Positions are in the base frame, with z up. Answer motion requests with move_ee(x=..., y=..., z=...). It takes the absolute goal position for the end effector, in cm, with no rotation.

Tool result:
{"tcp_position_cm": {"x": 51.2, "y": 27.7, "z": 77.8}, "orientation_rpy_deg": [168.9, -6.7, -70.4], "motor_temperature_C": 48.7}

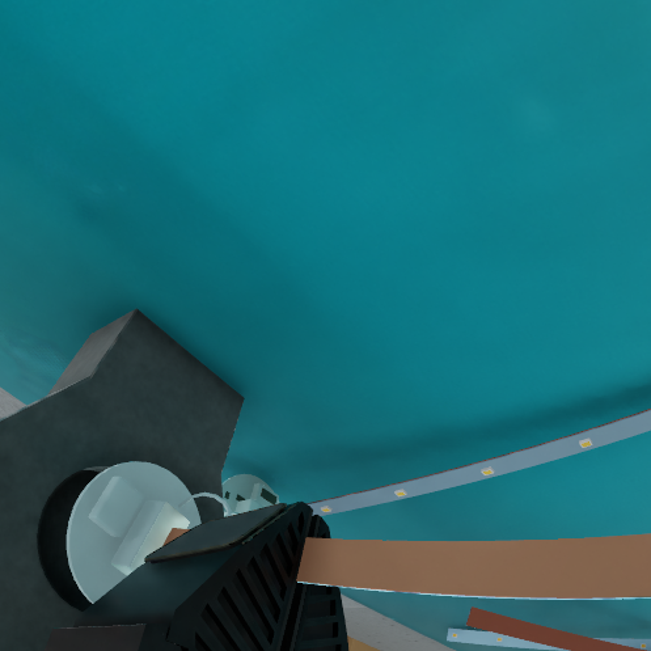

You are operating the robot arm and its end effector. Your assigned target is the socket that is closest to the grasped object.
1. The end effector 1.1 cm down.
move_ee(x=51.2, y=27.7, z=76.7)
